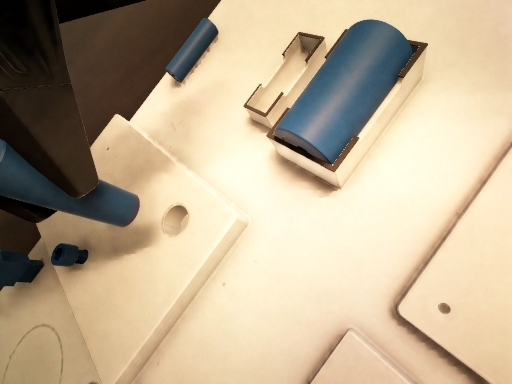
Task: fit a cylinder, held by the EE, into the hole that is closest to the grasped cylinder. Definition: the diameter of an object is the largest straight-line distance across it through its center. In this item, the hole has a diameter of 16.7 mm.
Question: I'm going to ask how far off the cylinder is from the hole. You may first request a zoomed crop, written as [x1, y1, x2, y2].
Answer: [0, 70, 310, 380]
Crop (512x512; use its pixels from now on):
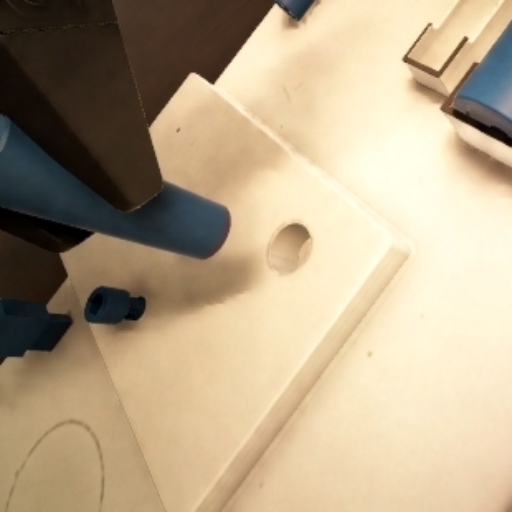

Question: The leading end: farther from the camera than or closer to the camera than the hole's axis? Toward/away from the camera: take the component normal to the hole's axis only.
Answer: Farther

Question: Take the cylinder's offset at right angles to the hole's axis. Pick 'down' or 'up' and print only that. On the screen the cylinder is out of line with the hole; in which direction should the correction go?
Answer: up

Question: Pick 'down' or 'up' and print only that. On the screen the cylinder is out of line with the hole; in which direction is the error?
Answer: down
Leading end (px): (210, 231)
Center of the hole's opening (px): (289, 247)
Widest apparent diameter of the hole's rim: 52 px
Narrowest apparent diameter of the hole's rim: 37 px
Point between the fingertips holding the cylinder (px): (122, 215)
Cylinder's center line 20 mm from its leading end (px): (138, 207)
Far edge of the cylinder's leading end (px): (192, 225)
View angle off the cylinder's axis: 53.6°
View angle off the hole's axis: 44.7°
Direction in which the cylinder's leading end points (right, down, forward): [0.41, 0.34, 0.84]
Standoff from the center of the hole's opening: 28.6 mm
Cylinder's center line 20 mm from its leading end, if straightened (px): (137, 207)
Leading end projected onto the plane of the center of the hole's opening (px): (283, 255)
